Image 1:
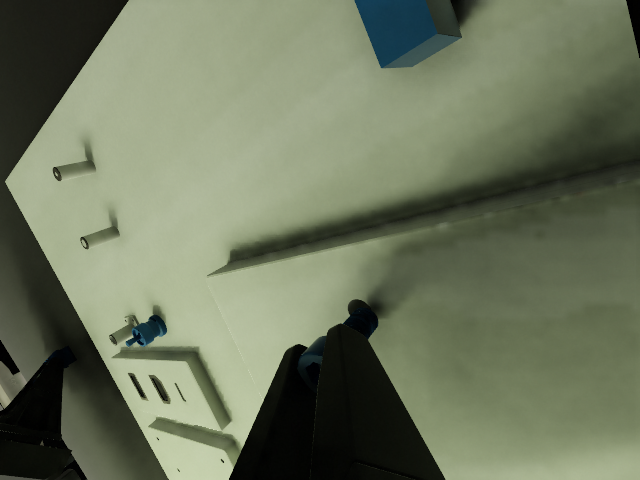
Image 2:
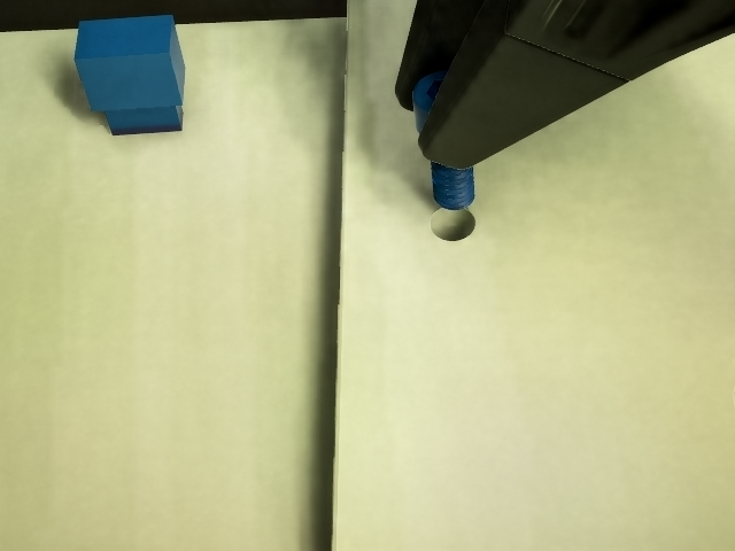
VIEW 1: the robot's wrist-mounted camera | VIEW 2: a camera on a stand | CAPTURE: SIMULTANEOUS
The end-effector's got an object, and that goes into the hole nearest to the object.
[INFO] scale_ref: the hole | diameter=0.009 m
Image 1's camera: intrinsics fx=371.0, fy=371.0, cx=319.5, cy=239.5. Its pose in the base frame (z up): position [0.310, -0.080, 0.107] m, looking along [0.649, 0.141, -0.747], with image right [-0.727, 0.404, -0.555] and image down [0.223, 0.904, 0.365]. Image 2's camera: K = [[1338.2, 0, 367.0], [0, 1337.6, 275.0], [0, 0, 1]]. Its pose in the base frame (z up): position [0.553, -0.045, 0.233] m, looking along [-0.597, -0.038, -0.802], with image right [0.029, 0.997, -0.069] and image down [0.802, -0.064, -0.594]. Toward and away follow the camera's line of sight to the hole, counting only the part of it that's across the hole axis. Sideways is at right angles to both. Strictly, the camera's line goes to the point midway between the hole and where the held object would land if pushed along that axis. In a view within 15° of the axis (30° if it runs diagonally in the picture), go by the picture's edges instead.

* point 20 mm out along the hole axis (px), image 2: (450, 157)
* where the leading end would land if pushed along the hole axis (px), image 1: (371, 312)
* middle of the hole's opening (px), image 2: (452, 222)
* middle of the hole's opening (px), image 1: (360, 312)
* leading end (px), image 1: (366, 318)
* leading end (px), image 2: (454, 196)
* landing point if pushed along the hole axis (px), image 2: (454, 207)
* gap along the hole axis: 3.5 mm
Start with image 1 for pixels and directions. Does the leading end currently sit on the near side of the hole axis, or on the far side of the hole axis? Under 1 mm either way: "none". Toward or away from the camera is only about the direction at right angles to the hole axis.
near side
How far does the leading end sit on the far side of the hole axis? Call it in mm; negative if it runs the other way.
-3.1
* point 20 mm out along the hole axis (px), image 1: (326, 348)
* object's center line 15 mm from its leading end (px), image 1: (343, 345)
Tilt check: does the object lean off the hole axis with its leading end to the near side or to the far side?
far side
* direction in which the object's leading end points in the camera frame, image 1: [0.51, -0.32, 0.80]
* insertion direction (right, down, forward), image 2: [0.07, 0.59, 0.80]
